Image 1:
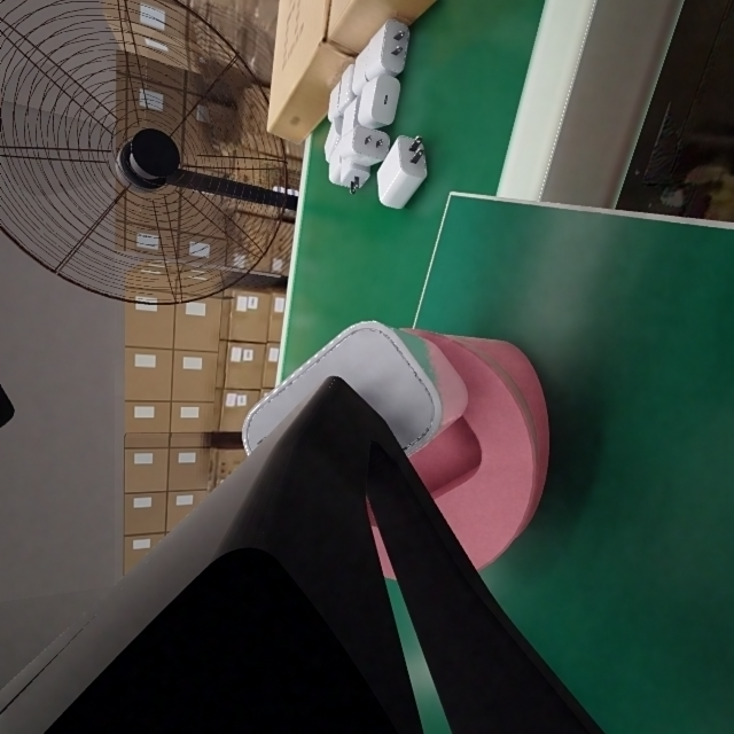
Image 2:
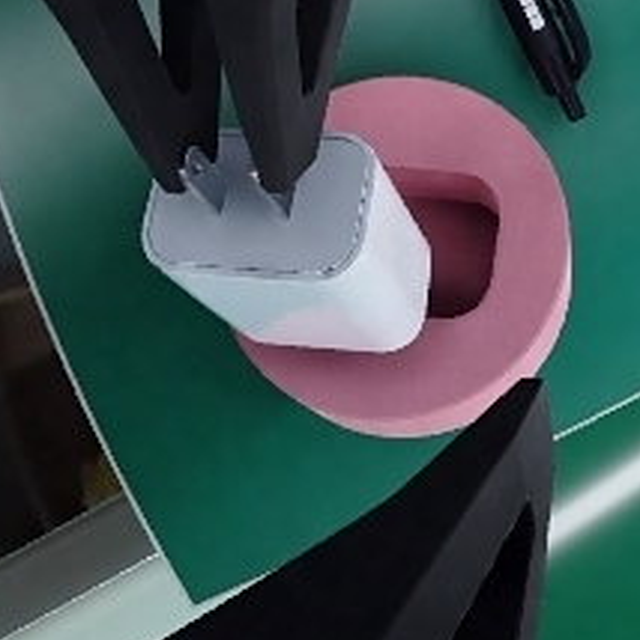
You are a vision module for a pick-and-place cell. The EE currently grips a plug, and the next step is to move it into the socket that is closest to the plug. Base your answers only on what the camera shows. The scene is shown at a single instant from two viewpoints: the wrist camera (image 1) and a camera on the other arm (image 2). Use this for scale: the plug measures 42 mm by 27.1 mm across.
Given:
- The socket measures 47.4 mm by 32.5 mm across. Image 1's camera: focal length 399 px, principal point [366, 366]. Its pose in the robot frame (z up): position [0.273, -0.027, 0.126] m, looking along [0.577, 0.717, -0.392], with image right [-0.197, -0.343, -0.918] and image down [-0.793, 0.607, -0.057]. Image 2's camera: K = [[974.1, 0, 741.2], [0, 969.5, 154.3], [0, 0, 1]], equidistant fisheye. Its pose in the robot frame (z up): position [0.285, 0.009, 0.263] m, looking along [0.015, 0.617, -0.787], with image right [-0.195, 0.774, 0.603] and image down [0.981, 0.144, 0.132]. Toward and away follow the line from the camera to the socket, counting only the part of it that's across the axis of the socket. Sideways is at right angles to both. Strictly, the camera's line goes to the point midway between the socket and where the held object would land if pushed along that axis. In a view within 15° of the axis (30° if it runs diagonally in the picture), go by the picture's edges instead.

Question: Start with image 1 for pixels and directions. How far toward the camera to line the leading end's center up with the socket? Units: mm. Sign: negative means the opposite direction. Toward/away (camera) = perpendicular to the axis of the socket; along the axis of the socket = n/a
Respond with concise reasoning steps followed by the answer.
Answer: Image 1: leading end at [393, 406], socket at [397, 455]
Image 2: leading end at [331, 285], socket at [385, 237]
Let g be the gap along the axis, d the offset away from image 1's camera, and s the offset downward in image 1
s ≈ -13.8 mm
In image 1 it looks -6.7 mm out along the axis: 0.41 g + 0.91 d + 0.12 s = -6.7
In image 2 it looks -3.0 mm out along the axis: 0.39 g - 0.65 d + 0.65 s = -3.0
Solving: g = 3.5 mm, d = -7.1 mm
Answer: -7.1
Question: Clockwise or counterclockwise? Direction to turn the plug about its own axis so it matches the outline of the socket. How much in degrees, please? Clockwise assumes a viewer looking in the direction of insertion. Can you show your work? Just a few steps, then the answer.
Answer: Across its leading end, its midline runs from [368, 369] to [420, 444]
Matched to the socket, that would run from [369, 368] to [419, 445]
So it's rolled about 2° counterclockwise
Answer: 2 deg clockwise
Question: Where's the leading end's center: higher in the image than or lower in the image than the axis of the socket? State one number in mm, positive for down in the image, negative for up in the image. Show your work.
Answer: Leading end at [393, 406], socket at [397, 455]
Gap along the axis ≈ 3.5 mm
Pushed straight in, it lands at [397, 404]
Its miss has a component of 46.1 px up in the image
Scale that way ≈ 3.33 px/mm
Offset = 46.1 / 3.33 = 13.8 mm
Answer: -13.8
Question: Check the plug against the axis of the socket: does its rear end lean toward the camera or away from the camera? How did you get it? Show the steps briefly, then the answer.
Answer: Leading end at [393, 406]
10 mm back along its center line: [383, 409]
If it were straight, that would be at [380, 409]
The difference has a component of 2.5 px toward the camera
At about 3.36 px/mm, that's 2.5 / 3.36 = 0.7 mm
Its rear end leans asin(0.7 / 10) = 4° that way, so its leading end points away from the camera
Answer: Toward
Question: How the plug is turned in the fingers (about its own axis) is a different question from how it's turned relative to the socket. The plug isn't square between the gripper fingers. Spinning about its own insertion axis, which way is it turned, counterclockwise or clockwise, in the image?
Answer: counterclockwise
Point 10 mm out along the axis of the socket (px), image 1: [385, 463]
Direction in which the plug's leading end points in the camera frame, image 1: [0.35, 0.01, 0.94]
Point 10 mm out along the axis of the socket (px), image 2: [376, 219]
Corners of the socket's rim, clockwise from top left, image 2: [296, 156], [505, 176], [486, 323], [266, 298]
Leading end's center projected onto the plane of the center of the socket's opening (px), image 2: [335, 290]
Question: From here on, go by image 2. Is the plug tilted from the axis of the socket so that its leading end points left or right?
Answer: Right
